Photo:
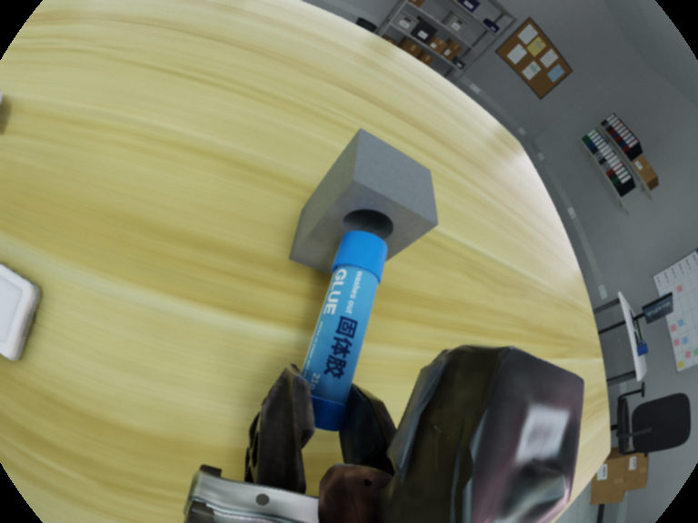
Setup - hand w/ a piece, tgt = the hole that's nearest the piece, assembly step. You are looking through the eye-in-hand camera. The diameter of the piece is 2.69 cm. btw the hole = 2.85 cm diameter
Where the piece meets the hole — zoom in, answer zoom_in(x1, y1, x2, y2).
zoom_in(290, 160, 540, 410)
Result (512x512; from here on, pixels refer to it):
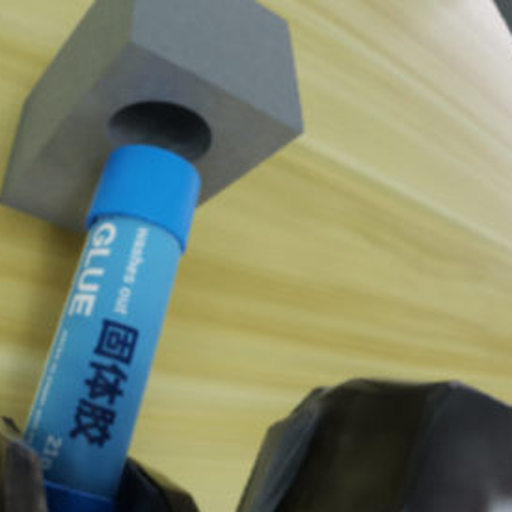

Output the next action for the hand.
Tilt the piece's tail end 10° right and 4° to the near side, pivoting on its leading end. Move the piece 0.6 mm right and 8.5 mm to the near side. Then slide it straight in.
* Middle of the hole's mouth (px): (158, 136)
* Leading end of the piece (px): (153, 172)
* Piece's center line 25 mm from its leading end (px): (129, 253)
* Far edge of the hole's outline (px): (156, 168)
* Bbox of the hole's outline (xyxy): [105, 101, 211, 168]
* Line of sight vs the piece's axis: 59°
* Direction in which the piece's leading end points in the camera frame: [0.27, -0.85, 0.45]
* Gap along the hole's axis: 5.7 mm
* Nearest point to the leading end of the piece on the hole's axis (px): (157, 153)
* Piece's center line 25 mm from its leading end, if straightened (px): (146, 253)
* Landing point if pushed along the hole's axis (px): (154, 156)
